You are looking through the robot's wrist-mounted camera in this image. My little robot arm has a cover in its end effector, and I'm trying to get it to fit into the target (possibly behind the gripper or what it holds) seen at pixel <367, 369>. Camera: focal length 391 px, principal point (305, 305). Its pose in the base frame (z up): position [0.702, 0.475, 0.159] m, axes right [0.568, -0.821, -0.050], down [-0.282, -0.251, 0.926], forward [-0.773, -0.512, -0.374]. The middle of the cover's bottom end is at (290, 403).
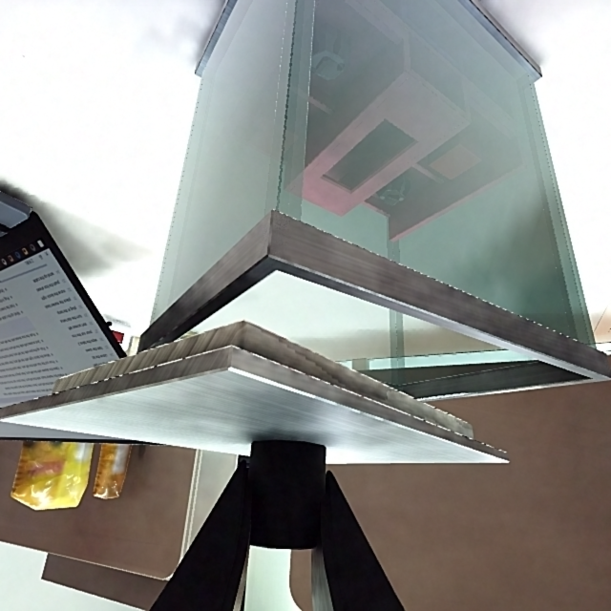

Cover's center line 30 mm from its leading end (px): (283, 521)
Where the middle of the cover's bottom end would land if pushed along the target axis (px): (293, 364)

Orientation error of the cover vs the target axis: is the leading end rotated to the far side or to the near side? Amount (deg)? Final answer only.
Far side, 4 degrees

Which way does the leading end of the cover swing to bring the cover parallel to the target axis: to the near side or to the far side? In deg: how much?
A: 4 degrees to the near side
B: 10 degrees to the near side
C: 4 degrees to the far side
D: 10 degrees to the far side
A

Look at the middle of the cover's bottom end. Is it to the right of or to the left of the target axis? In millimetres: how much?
Left, 22.4 mm

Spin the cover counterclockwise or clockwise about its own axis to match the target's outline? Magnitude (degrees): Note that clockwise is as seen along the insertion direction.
Counterclockwise, 16 degrees

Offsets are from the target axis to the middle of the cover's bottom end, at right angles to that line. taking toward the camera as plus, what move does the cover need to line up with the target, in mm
-2.3 mm

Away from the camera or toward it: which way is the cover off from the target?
toward

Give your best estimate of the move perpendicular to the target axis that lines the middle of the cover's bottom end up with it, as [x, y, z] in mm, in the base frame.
[11.8, -19.1, 0.0]

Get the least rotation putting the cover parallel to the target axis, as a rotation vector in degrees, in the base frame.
[2, -3, 0]

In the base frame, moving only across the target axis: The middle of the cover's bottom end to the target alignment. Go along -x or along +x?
+x

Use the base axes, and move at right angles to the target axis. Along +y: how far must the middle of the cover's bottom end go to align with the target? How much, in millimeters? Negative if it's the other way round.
-19.1
